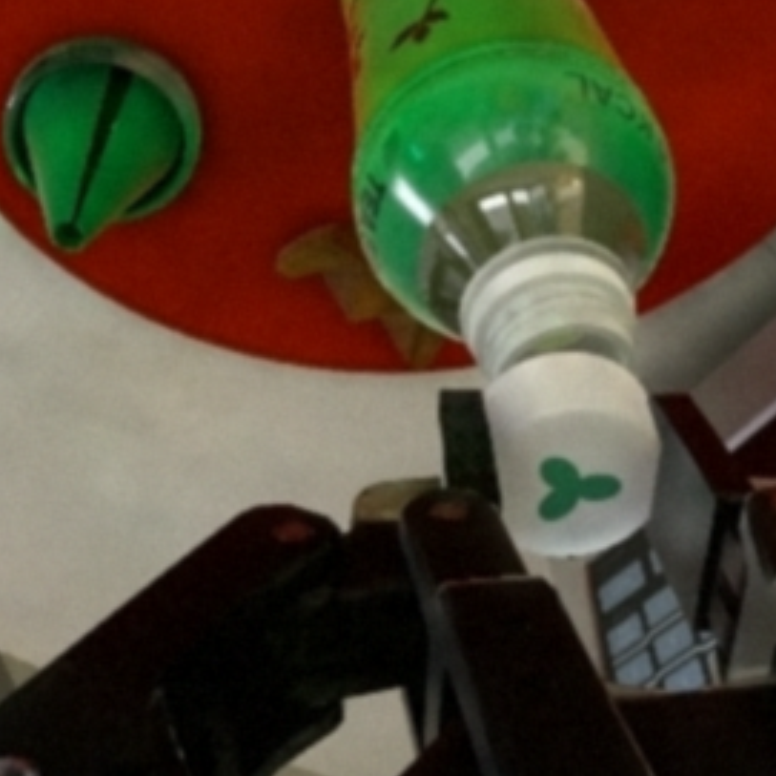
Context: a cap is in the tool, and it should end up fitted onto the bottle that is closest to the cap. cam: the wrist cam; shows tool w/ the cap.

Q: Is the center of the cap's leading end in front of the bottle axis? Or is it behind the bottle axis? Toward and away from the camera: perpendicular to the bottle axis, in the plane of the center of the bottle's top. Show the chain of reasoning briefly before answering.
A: Leading end at (560, 426), bottle at (567, 381)
Gap along the axis ≈ 7.8 mm
Pushed straight on, it lands at (552, 394)
Its miss has a component of 8.3 px away from the viewer
Scale that way ≈ 4.17 px/mm
Offset = 8.3 / 4.17 = 2.0 mm
So: Behind

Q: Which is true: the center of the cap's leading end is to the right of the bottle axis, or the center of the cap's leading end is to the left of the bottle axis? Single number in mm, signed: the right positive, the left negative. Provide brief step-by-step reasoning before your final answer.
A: Leading end at (560, 426), bottle at (567, 381)
Gap along the axis ≈ 7.8 mm
Pushed straight on, it lands at (552, 394)
Its miss has a component of 18.5 px to the left
Scale that way ≈ 5.84 px/mm
Offset = 18.5 / 5.84 = 3.2 mm
So: -3.2

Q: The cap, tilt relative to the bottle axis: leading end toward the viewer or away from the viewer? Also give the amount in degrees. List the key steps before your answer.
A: If it were straight, the cap would be seen about 46° from end-on
It's seen about 37° from end-on
Its back end leans 46 - 37 = 9° toward the viewer, so its leading end points away from the viewer
So: Away, 9°
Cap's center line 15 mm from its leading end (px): (572, 483)
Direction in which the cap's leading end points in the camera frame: [-0.01, -0.53, 0.85]
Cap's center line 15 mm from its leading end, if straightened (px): (577, 493)
